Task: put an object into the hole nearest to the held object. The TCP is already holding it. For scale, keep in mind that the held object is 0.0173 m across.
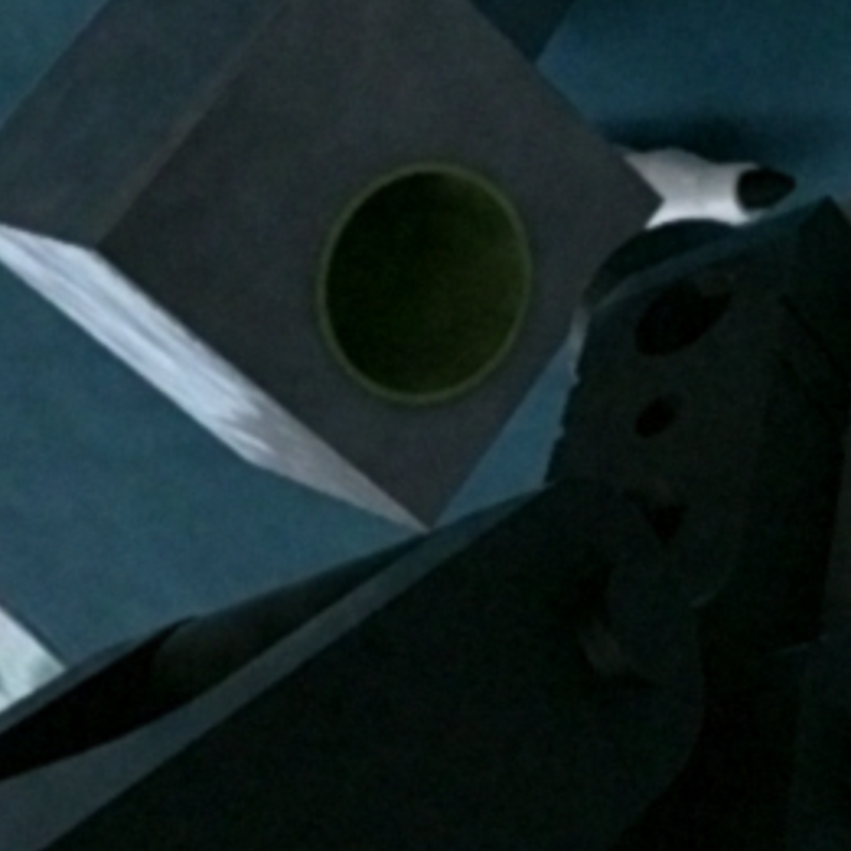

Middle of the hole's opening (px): (427, 283)
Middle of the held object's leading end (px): (679, 331)
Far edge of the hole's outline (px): (519, 305)
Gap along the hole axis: 39.4 mm
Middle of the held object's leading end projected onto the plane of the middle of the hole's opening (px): (412, 267)

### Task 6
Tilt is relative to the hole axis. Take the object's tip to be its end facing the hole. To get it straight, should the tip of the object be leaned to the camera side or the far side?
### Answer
Lean it 8° to the camera side.

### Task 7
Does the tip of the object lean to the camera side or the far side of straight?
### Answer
It leans to the far side, by 8°.

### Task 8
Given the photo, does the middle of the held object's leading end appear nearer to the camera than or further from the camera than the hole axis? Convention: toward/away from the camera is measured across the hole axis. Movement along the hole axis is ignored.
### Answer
Nearer

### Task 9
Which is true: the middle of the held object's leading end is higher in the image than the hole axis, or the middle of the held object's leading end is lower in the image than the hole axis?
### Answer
Higher

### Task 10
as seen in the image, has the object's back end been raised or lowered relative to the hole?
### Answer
it's been lowered.
